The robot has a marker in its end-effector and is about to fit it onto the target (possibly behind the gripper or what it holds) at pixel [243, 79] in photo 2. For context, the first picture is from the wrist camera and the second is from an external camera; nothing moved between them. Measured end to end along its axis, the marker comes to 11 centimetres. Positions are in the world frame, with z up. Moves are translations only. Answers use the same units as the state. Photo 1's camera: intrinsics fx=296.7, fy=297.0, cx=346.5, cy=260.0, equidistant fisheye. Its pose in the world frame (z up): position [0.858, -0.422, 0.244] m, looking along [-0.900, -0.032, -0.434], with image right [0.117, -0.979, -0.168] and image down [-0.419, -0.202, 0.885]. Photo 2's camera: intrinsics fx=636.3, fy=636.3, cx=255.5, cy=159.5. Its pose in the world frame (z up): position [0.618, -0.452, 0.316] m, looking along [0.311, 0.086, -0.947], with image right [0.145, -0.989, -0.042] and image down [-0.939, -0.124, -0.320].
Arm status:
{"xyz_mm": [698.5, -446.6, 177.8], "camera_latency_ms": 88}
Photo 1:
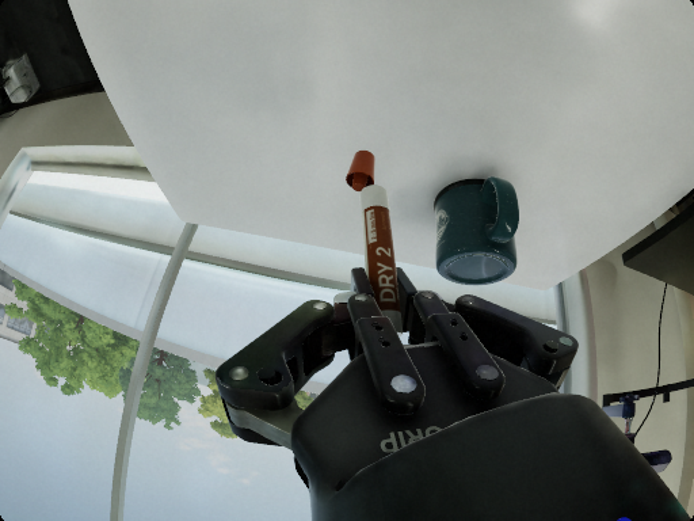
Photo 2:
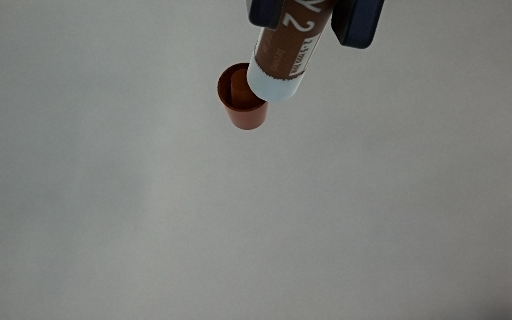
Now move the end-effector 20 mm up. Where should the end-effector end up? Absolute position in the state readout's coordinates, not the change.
[698.5, -446.6, 197.8]
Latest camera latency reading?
88 ms
